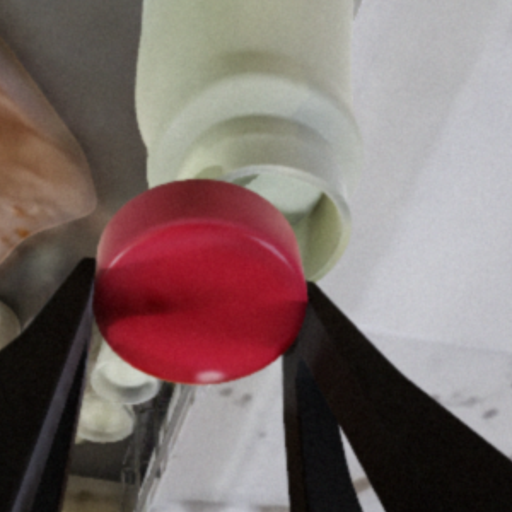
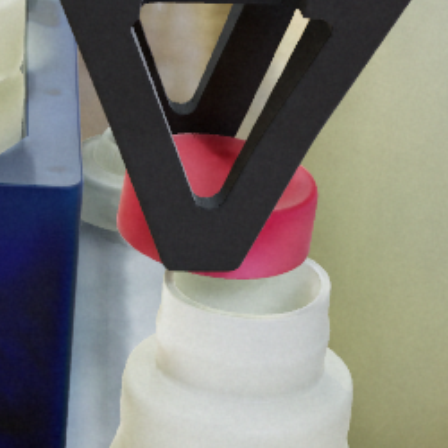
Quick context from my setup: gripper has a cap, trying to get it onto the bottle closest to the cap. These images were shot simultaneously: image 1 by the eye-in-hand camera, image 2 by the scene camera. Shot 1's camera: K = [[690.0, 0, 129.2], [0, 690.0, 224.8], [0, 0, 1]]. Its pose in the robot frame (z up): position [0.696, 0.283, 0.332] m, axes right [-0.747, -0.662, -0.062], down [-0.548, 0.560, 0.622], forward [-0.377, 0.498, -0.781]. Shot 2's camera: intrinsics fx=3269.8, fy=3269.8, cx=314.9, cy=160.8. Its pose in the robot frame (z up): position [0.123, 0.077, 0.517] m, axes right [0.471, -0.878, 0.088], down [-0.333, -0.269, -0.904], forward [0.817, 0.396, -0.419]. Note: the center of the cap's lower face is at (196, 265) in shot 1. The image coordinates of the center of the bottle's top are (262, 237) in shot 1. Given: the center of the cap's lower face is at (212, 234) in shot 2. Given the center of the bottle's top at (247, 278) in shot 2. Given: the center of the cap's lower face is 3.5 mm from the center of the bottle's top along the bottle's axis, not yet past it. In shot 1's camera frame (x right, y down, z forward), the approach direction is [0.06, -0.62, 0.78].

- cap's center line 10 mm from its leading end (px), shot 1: (198, 298)
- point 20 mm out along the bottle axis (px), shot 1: (273, 313)
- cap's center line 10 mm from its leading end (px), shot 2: (221, 189)
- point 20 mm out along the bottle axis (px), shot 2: (255, 185)
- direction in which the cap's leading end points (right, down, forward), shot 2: [-0.17, 0.90, 0.40]
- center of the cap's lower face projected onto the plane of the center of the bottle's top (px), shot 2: (211, 250)
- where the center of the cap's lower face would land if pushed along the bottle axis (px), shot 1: (196, 253)
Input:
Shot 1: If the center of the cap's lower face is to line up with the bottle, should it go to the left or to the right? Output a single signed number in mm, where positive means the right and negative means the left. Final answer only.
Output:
13
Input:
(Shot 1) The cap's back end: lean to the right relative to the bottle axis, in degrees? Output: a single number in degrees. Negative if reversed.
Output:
1
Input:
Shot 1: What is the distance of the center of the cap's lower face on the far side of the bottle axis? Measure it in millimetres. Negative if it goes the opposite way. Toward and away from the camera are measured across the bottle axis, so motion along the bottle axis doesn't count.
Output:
3
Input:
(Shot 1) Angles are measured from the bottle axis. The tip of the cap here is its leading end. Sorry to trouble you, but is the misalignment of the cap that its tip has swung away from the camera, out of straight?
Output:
Yes
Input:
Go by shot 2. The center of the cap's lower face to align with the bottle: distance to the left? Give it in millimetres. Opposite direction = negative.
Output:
-7
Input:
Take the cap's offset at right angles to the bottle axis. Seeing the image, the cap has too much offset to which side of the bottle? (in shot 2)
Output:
The left
